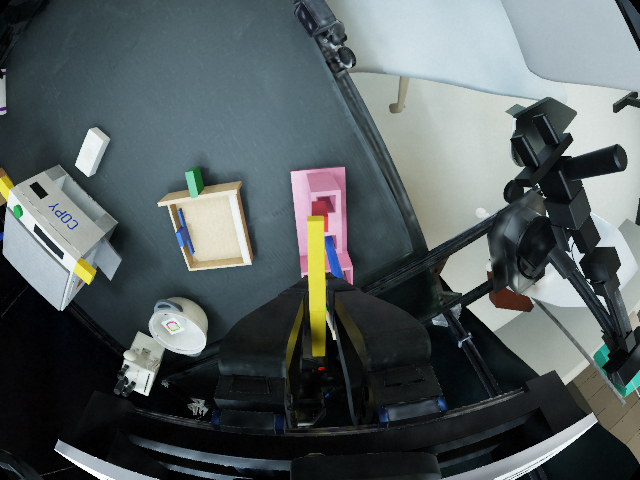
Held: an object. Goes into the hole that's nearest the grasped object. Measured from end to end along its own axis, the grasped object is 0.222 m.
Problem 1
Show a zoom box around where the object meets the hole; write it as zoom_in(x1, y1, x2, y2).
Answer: zoom_in(270, 160, 370, 260)
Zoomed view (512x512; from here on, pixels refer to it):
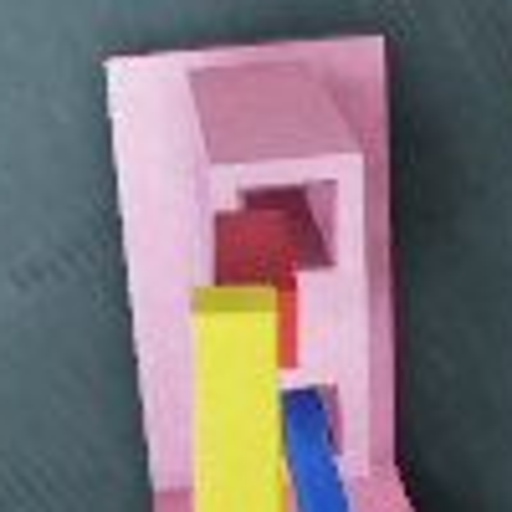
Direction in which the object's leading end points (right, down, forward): [-0.03, -0.37, 0.93]
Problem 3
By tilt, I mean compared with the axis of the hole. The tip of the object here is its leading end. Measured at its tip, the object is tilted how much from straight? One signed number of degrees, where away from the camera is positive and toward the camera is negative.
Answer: +8°
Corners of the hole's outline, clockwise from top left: [238, 189], [336, 180], [340, 270], [244, 280]
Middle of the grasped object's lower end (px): [248, 244]
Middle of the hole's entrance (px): [290, 230]
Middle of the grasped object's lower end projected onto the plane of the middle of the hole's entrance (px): [242, 223]
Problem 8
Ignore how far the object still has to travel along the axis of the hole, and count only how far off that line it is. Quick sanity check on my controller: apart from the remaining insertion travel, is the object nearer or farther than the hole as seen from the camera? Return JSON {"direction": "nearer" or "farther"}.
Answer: {"direction": "nearer"}
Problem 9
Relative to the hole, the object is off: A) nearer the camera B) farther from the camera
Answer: A
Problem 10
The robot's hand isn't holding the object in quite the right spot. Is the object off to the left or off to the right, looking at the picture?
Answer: It's off to the left.
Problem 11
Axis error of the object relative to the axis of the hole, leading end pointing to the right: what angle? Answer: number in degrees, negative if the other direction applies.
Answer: +2
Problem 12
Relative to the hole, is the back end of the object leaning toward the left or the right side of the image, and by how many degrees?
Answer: Toward the left side, 2 degrees
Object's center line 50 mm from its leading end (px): [254, 314]
